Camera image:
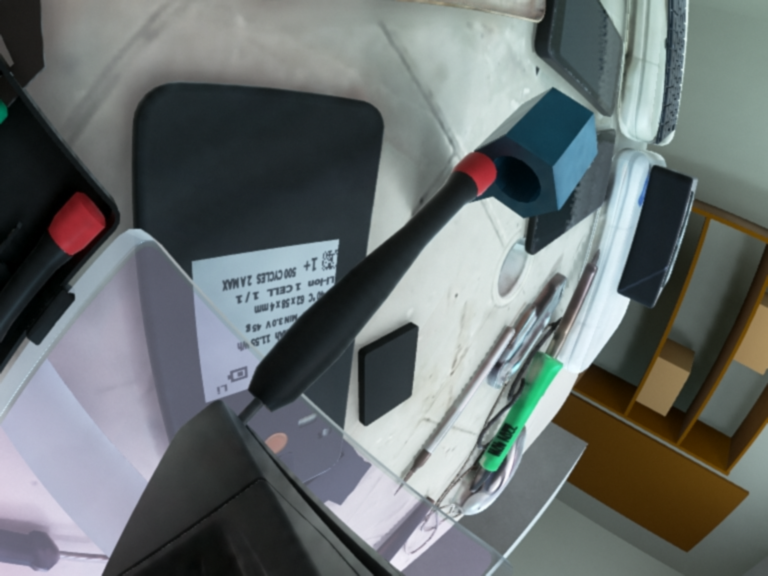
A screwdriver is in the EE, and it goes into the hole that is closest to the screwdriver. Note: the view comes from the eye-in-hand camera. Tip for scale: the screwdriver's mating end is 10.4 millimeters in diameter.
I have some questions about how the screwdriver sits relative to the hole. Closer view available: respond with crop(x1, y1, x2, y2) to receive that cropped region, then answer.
crop(410, 90, 600, 280)
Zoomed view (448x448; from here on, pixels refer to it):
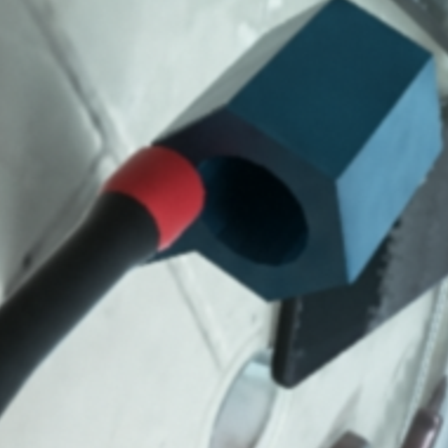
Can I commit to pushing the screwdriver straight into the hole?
No. Tilt the screwdriver's rear end 12° to the far side, pivoting on its leading end. Move the screwdriver 9.4 mm right and 3.7 mm to the near side. Then slide it straight in.
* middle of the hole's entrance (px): [248, 212]
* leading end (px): [167, 182]
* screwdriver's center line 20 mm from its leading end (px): [83, 269]
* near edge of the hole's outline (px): [281, 179]
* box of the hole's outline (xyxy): [192, 155, 309, 265]
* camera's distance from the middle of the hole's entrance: 11.0 cm
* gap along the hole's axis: 2.1 mm
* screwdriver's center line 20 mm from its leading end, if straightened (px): [67, 285]
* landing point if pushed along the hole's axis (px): [176, 172]
